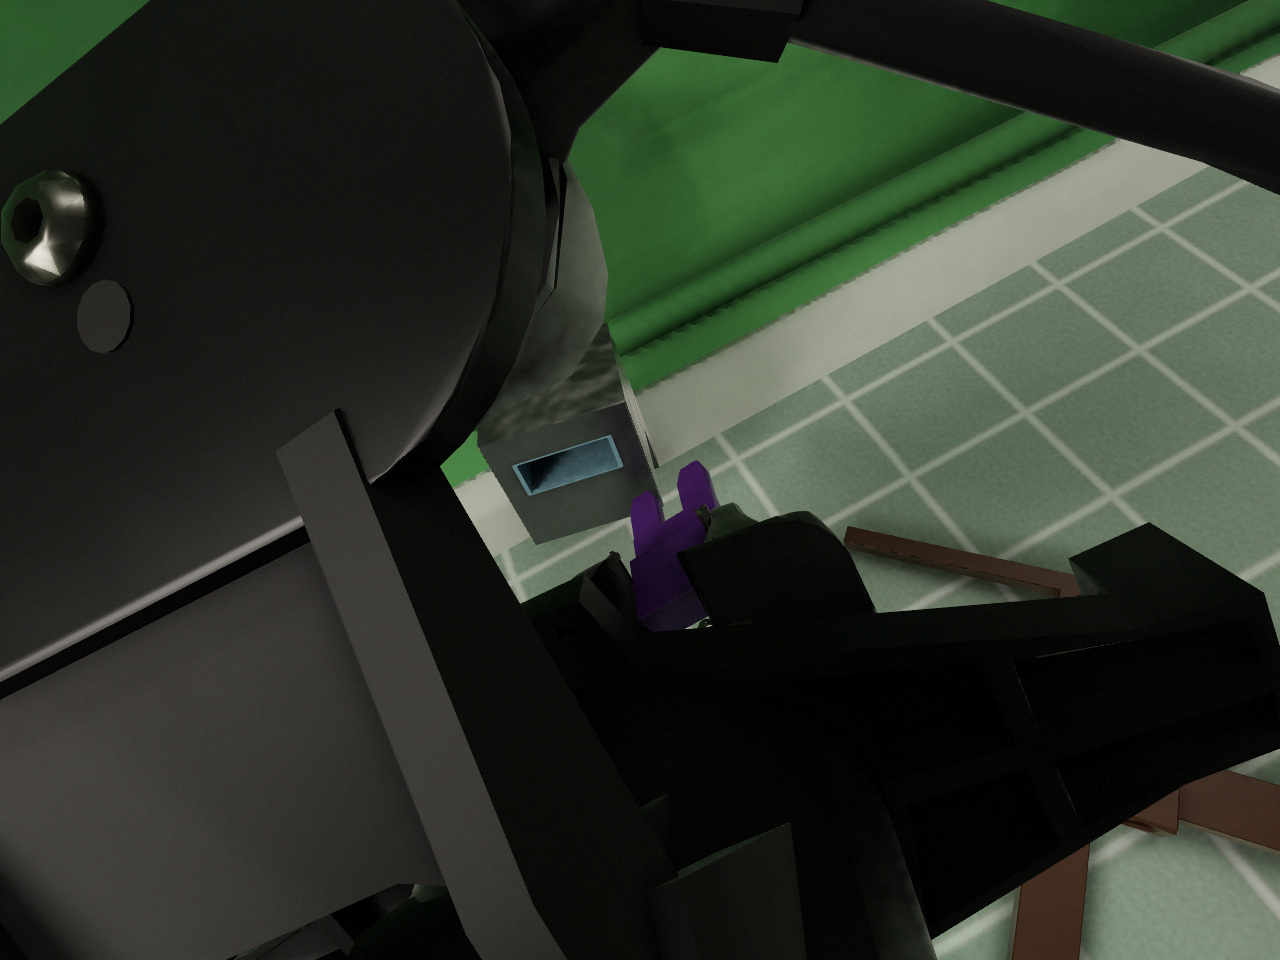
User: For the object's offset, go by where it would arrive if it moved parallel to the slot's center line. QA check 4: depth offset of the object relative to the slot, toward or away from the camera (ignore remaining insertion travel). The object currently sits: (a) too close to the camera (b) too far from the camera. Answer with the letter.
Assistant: b
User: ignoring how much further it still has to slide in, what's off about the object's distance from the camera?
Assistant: it's too far
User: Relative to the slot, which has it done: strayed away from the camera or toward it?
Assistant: away
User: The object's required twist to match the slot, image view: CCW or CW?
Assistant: CW
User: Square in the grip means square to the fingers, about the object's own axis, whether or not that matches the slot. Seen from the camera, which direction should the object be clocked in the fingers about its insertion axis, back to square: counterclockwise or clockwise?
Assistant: clockwise
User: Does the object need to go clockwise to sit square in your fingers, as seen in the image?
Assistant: Yes
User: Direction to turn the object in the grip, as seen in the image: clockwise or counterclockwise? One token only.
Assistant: clockwise
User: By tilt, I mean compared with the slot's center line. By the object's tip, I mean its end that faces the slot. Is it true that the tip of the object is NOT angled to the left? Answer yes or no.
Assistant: yes
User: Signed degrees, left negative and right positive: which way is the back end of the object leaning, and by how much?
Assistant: -2°
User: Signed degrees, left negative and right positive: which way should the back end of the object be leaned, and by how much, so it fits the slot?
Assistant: +2°
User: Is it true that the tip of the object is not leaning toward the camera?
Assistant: Yes
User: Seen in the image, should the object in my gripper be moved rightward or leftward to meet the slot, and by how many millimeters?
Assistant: Leftward, 27 mm
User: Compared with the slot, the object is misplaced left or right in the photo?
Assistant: Right
